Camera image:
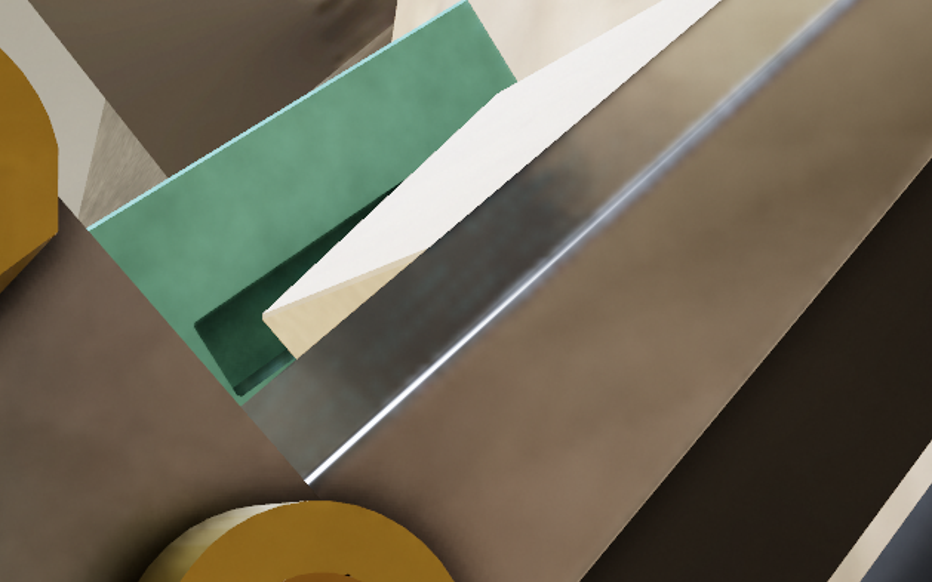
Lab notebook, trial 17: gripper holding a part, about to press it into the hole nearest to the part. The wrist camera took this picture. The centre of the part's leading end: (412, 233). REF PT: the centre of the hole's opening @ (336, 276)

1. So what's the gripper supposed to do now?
Swing the part's tail end 7.3° away from the viewer, pivoting on its leading end. Twist it 8.4° clockwise, as seen from its tail end. Shift the part 1.6 mm toward the bottom of the picture and 4.2 mm away from the viewer. Then guide it straight in.

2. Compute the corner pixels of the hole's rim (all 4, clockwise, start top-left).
(192, 324), (423, 166), (465, 233), (239, 398)

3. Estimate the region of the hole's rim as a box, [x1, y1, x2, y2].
[192, 166, 465, 398]

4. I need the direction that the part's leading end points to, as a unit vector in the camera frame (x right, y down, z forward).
[-0.34, 0.18, 0.92]

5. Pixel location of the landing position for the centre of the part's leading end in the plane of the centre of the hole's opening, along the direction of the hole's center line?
(314, 276)

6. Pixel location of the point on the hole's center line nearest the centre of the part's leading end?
(436, 234)
